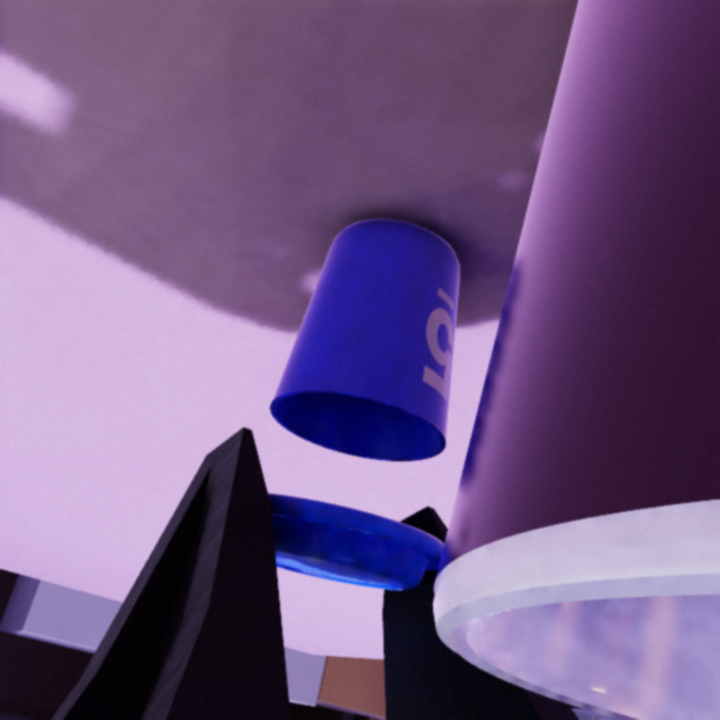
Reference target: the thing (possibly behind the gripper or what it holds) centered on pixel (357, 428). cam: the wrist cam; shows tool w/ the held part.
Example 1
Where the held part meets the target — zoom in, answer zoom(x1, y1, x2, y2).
zoom(120, 290, 460, 630)
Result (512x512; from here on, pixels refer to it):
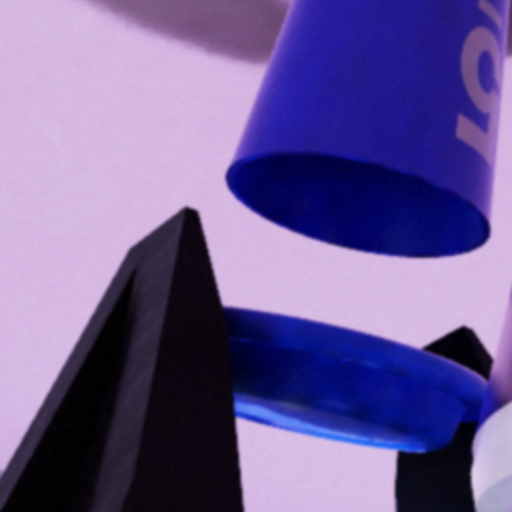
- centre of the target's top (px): [356, 208]
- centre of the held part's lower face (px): [319, 352]
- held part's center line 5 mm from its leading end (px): [308, 399]
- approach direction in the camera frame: [0.21, -0.89, 0.41]
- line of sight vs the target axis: 70.6°
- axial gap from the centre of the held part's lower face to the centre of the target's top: 17.8 mm
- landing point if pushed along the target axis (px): [354, 197]
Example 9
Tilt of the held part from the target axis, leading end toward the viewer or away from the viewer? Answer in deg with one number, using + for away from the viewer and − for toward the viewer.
-3.9
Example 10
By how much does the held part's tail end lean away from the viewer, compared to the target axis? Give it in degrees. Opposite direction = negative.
3.9
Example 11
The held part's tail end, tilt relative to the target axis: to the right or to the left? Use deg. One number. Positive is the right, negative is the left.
0.4
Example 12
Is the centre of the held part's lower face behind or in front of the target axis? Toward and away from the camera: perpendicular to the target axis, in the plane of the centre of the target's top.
in front
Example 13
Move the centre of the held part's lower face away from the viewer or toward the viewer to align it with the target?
away
